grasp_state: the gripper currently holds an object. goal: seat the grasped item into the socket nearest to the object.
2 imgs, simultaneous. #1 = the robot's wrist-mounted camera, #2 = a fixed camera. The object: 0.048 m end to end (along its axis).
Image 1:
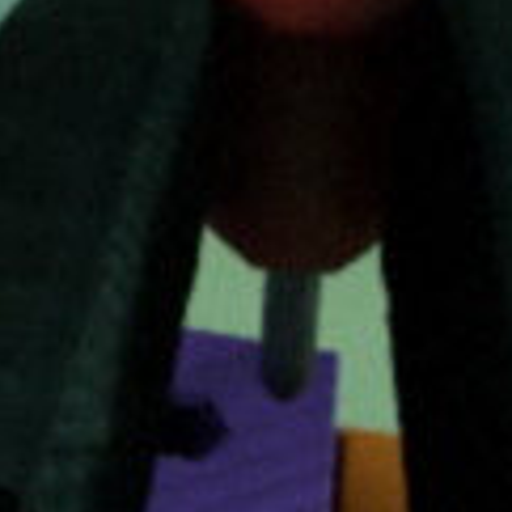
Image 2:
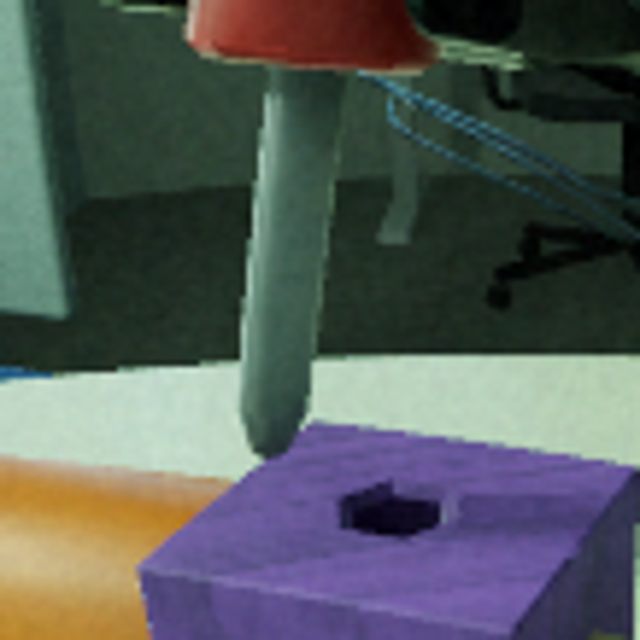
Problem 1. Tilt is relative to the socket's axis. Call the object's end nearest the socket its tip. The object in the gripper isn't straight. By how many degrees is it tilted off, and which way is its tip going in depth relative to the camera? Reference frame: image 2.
5°, tip toward the camera
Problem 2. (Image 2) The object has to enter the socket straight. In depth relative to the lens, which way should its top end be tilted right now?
Toward the lens
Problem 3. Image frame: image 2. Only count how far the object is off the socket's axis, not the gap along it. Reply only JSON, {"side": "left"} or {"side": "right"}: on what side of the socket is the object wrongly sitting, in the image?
{"side": "left"}
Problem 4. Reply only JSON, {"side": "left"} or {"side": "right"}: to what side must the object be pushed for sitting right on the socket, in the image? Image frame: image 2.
{"side": "right"}
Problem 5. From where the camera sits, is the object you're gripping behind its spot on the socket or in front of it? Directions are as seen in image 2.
Behind
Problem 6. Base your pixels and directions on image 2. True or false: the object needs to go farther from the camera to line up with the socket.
False
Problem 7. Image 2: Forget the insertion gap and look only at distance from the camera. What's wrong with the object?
Too far from the camera.
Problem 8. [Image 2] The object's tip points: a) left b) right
a
